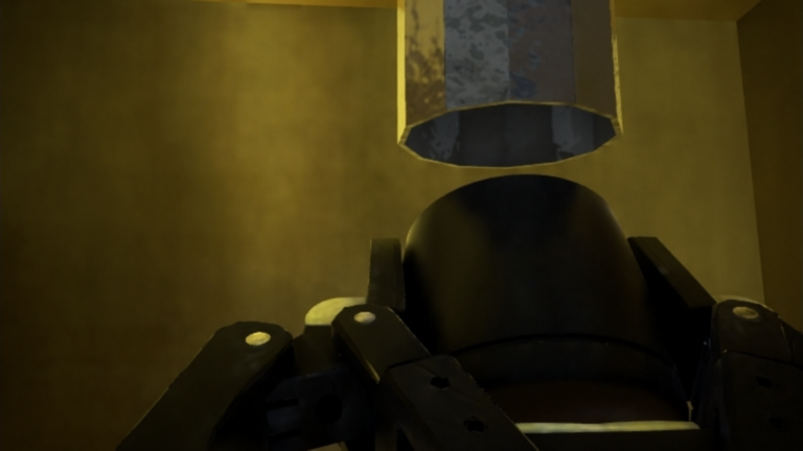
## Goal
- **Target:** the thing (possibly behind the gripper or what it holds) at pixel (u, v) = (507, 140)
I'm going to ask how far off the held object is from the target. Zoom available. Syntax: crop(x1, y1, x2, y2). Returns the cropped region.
crop(330, 21, 760, 451)
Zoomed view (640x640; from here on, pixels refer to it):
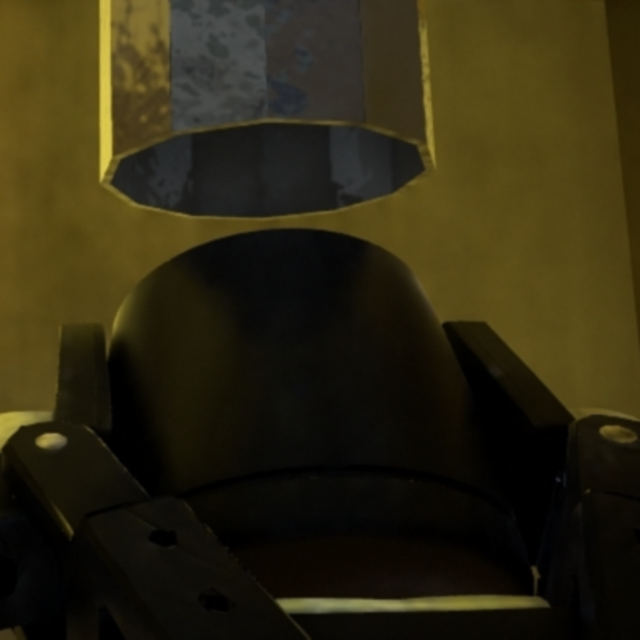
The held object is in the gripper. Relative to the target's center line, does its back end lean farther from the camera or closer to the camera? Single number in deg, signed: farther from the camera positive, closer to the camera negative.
-27
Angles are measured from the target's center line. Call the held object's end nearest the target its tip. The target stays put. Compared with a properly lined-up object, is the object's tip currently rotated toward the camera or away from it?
The tip is rotated 27° away from the camera.
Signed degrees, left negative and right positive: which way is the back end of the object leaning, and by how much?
+5°
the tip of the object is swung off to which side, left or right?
left
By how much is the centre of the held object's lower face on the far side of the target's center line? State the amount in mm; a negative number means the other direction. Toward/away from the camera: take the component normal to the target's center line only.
16.1
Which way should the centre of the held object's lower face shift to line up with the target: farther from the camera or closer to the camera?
closer
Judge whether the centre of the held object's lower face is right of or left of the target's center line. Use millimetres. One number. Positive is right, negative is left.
-0.3
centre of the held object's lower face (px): x=267, y=330
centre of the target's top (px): x=264, y=178
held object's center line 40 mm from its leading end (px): x=301, y=557
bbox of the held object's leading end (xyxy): [111, 224, 426, 412]
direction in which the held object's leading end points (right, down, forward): [-0.02, -0.79, 0.62]
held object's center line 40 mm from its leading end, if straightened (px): x=275, y=581
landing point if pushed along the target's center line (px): x=263, y=207
